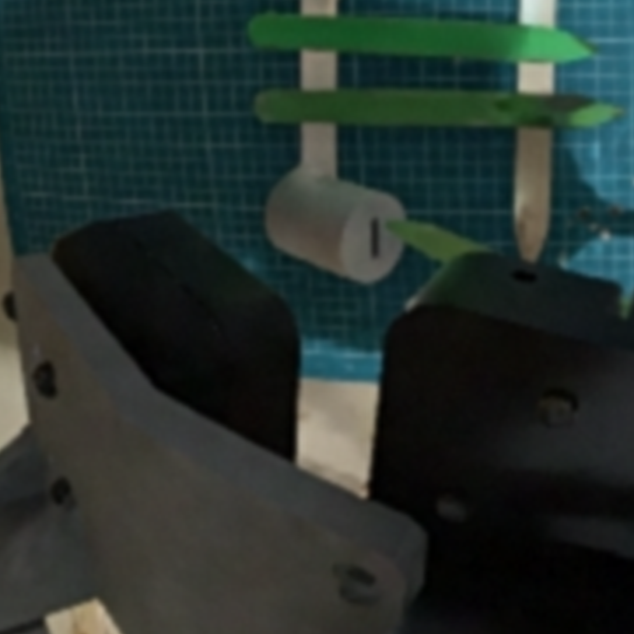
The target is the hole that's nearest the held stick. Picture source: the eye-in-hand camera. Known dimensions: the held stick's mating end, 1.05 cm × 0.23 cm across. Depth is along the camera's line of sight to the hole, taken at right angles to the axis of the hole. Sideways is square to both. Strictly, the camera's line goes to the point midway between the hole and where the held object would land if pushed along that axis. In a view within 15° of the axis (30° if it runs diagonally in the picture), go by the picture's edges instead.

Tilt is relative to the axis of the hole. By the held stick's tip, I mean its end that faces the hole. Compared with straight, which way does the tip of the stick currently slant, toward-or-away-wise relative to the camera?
Toward the camera

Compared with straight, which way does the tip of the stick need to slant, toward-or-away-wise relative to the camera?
Away from the camera

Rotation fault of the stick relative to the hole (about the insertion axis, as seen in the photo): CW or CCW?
CCW

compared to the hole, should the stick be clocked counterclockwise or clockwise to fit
clockwise

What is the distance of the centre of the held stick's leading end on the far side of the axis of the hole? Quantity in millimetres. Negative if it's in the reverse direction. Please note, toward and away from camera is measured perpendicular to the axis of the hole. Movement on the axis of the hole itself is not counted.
0

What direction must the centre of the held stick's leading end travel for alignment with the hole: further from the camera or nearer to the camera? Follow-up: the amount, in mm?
0 mm
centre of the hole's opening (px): (375, 238)
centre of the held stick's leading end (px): (385, 223)
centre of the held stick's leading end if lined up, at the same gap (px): (380, 240)
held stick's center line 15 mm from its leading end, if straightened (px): (429, 236)
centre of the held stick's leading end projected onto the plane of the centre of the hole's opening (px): (380, 221)
